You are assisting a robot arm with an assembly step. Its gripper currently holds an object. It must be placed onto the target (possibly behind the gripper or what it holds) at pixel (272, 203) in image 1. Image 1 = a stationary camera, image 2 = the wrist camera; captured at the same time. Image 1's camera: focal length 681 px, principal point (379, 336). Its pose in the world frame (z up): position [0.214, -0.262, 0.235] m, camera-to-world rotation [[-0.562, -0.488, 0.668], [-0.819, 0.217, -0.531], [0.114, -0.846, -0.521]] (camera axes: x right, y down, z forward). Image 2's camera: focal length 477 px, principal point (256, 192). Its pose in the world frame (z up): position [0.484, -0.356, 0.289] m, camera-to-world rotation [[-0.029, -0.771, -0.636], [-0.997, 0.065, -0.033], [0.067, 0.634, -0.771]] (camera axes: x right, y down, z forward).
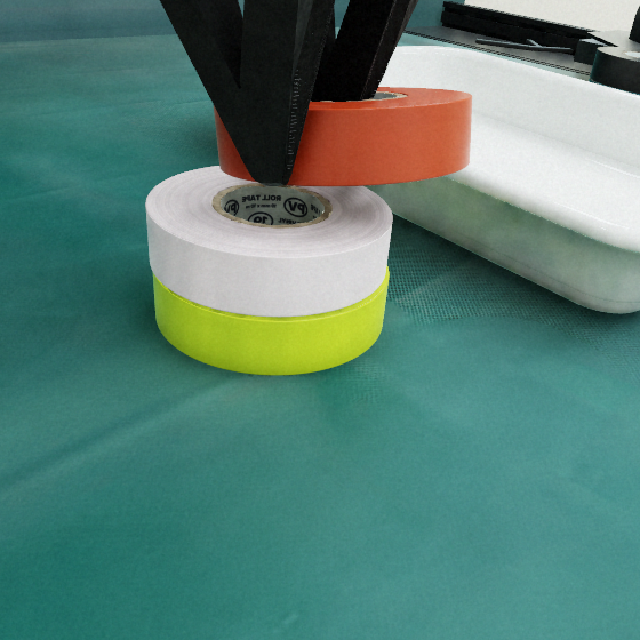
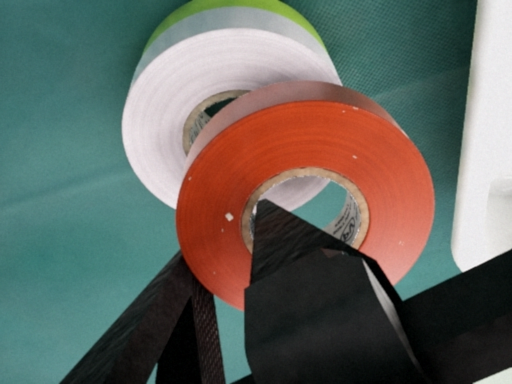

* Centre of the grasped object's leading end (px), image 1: (345, 161)
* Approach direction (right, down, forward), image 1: [-0.11, 0.85, 0.52]
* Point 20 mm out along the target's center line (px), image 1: (275, 139)
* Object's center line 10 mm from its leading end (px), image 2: (301, 209)

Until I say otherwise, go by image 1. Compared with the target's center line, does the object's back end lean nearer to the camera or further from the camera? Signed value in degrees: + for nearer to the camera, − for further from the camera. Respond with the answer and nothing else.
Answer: -8

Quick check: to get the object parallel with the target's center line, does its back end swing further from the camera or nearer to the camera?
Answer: Nearer
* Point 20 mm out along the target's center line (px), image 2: (241, 177)
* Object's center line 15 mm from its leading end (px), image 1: (344, 110)
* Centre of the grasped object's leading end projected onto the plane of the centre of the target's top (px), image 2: (292, 165)

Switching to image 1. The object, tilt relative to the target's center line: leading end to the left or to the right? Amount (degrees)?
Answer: Right, 7 degrees

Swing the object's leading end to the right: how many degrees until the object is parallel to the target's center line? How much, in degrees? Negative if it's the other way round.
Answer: -7
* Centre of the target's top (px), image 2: (238, 141)
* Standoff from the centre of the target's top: 15.5 mm
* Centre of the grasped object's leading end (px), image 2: (297, 193)
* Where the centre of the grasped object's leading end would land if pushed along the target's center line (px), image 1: (341, 209)
